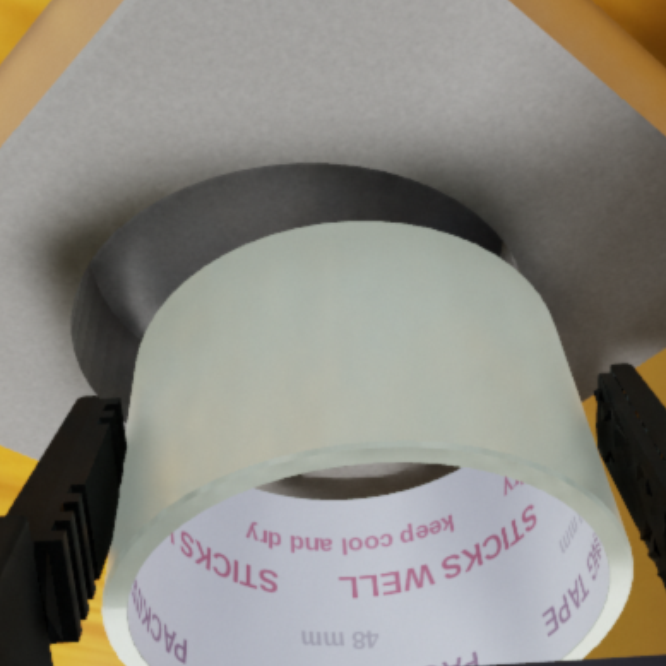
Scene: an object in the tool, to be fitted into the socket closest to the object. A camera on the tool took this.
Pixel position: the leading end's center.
(349, 383)
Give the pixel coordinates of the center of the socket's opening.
(302, 339)
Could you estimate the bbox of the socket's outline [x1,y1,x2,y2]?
[72, 163, 525, 470]
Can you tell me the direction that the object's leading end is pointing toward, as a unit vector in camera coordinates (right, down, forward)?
[-0.07, -0.58, 0.81]
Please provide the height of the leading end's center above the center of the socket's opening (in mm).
4.7
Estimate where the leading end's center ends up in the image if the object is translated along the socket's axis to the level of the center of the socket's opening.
(347, 364)
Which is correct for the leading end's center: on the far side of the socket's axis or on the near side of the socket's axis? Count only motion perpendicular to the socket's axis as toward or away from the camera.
far side
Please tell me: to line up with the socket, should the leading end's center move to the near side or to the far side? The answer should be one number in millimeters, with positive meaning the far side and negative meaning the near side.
-8.6
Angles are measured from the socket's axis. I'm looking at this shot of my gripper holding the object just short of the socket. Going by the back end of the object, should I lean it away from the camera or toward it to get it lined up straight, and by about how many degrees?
Away from the camera, 3°
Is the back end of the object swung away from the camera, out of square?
No
